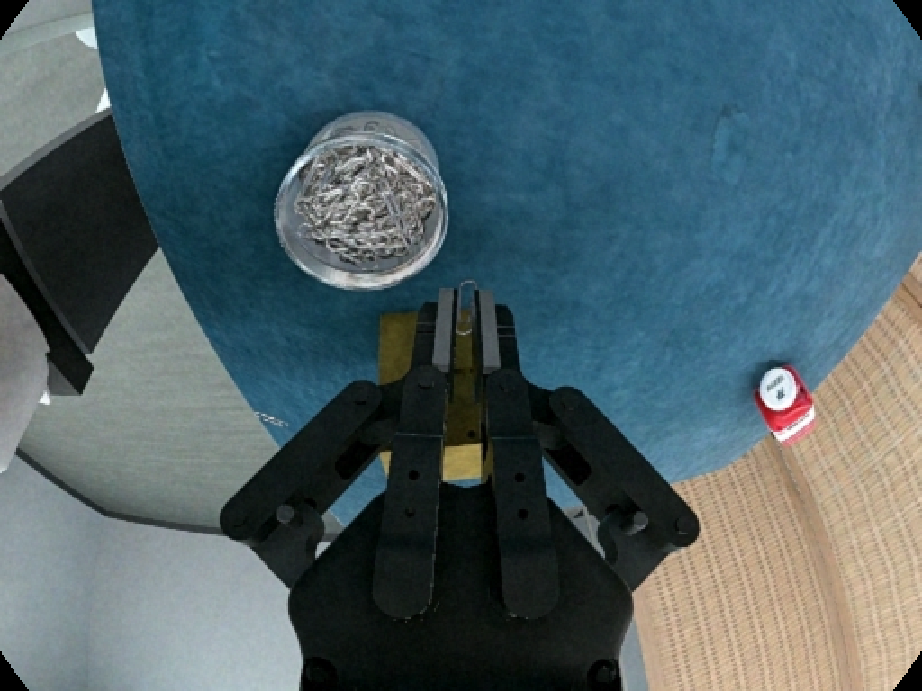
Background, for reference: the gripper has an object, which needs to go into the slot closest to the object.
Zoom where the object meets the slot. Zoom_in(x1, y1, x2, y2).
zoom_in(370, 190, 560, 380)
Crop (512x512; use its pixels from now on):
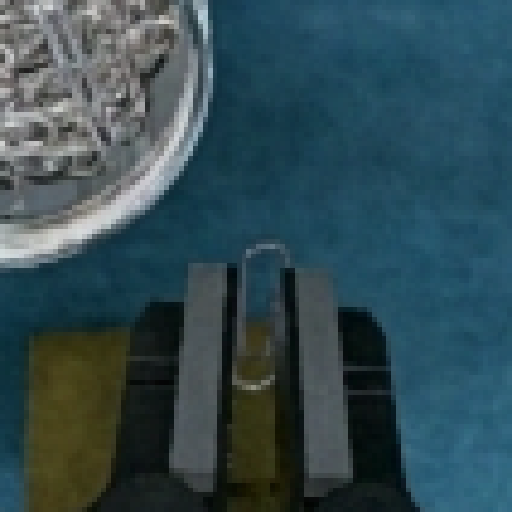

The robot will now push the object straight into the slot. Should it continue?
Yes. It's lined up and straight, so guide it straight in.

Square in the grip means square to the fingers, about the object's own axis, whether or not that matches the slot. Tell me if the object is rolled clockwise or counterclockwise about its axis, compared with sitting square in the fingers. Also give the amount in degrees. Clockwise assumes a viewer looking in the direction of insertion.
Hard to tell from this view: probably between 2° clockwise and 31° counterclockwise. I'd look again from closer, or from another side.

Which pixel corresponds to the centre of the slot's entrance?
(247, 489)

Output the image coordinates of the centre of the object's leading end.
(253, 388)

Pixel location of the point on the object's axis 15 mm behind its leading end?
(257, 317)

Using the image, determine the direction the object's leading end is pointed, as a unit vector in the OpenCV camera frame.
[-0.04, 0.65, 0.76]

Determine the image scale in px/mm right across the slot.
5.8

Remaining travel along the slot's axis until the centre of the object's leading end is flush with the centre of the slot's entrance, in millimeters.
25 mm

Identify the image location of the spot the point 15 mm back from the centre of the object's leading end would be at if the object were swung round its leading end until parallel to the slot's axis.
(258, 315)

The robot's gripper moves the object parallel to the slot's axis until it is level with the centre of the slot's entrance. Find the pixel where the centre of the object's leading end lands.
(246, 488)

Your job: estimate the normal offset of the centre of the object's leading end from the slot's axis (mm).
0 mm

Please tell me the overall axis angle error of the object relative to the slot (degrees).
2°
